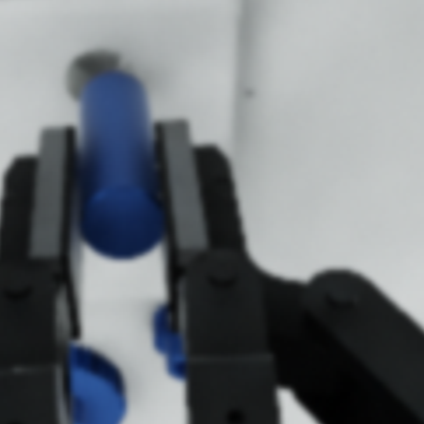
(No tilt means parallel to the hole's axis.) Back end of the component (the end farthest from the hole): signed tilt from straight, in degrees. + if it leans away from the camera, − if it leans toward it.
-12°
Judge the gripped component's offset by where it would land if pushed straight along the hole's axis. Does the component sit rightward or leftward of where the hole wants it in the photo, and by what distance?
Rightward, 3.0 mm
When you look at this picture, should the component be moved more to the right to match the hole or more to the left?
left
